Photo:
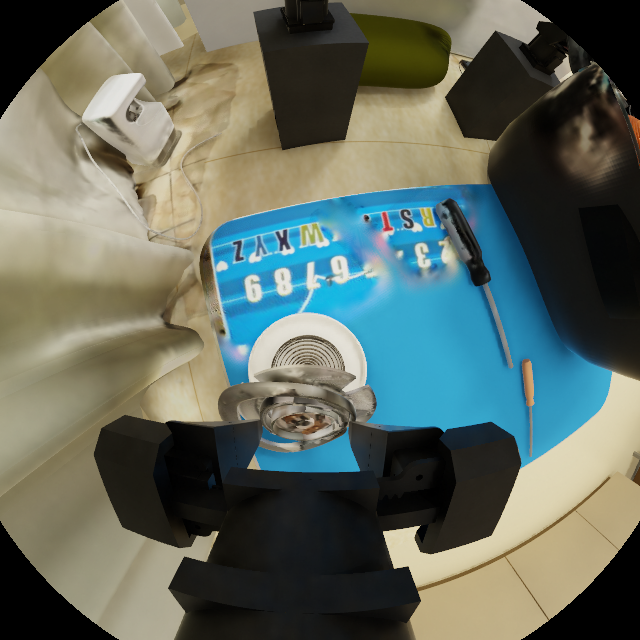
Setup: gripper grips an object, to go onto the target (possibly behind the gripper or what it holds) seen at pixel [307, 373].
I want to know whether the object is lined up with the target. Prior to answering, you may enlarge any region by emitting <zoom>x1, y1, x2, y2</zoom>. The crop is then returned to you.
<zoom>200, 230, 500, 530</zoom>
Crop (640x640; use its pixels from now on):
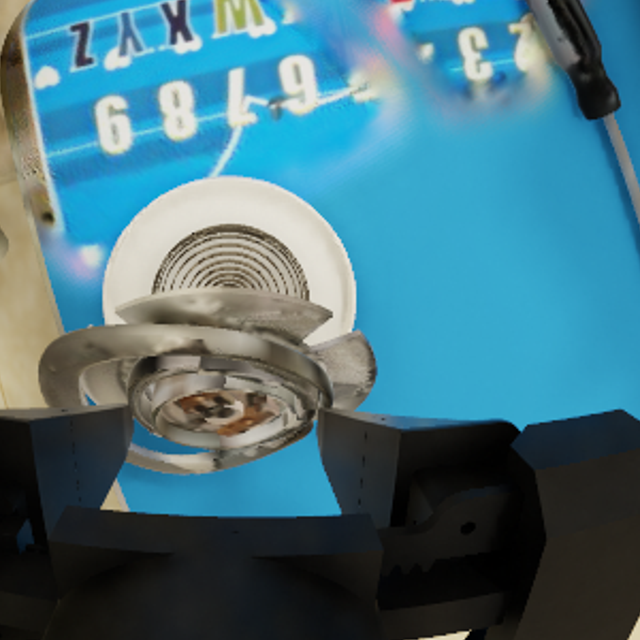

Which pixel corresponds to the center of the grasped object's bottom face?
(225, 381)

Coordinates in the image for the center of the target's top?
(228, 307)

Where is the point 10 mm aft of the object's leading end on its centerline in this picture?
(224, 408)

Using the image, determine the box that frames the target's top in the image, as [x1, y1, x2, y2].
[102, 178, 356, 419]

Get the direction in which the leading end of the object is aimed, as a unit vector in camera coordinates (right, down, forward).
[-0.01, -0.65, 0.76]

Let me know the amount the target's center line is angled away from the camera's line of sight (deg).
18°

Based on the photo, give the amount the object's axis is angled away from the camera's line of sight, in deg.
60°

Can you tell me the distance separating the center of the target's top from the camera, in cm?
23.2 cm

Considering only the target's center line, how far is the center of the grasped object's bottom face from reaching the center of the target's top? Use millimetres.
Hard to tell at this size: probably 31 to 55 mm. A closer look would settle it.

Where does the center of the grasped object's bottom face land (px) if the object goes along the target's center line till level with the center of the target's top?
(227, 329)

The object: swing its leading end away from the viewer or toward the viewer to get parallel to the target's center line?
away

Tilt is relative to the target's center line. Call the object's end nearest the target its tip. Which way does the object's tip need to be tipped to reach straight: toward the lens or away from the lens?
Away from the lens, by 34°.

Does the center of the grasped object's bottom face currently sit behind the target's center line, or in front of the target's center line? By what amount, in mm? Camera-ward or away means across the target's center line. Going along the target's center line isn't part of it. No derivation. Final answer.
behind, 9.8 mm

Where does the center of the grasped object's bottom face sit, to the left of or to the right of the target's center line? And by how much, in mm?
left, 0.2 mm
